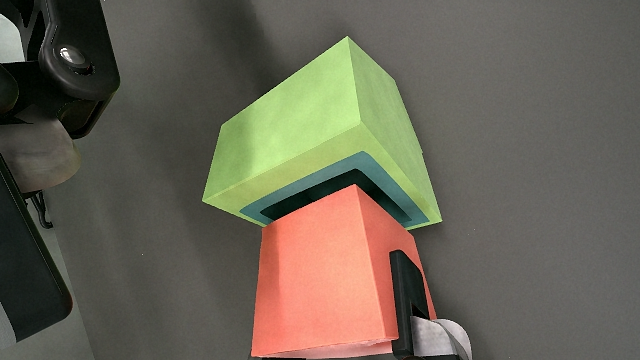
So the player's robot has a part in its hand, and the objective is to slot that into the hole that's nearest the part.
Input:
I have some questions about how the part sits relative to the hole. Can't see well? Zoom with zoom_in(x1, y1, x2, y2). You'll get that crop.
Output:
zoom_in(180, 50, 490, 360)
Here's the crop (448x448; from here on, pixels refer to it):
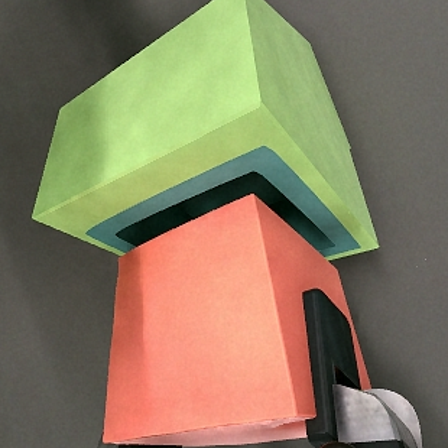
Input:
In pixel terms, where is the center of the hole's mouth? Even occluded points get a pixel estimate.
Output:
(227, 239)
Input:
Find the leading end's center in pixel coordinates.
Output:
(228, 262)
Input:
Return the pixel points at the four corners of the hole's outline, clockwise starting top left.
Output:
(104, 232), (257, 169), (337, 245), (209, 280)
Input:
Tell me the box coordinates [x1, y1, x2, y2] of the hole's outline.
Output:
[104, 169, 337, 280]
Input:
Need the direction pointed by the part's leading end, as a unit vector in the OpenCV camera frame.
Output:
[-0.02, -0.79, 0.62]
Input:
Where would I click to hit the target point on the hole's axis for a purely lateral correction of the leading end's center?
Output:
(228, 258)
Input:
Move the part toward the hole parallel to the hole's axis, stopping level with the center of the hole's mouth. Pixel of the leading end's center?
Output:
(227, 243)
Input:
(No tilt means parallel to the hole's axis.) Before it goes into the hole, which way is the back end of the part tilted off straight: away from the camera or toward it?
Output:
The back end is tilted 5° toward the camera.
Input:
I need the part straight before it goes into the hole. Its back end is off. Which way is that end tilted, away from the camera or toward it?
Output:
Toward the camera.
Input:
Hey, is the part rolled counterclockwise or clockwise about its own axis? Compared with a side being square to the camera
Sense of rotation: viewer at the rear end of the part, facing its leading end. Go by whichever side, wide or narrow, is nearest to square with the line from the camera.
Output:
Counterclockwise
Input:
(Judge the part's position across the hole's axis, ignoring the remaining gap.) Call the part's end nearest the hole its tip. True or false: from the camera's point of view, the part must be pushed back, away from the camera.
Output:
False
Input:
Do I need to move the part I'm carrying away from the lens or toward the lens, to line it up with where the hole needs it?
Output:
I need to move it toward the lens.
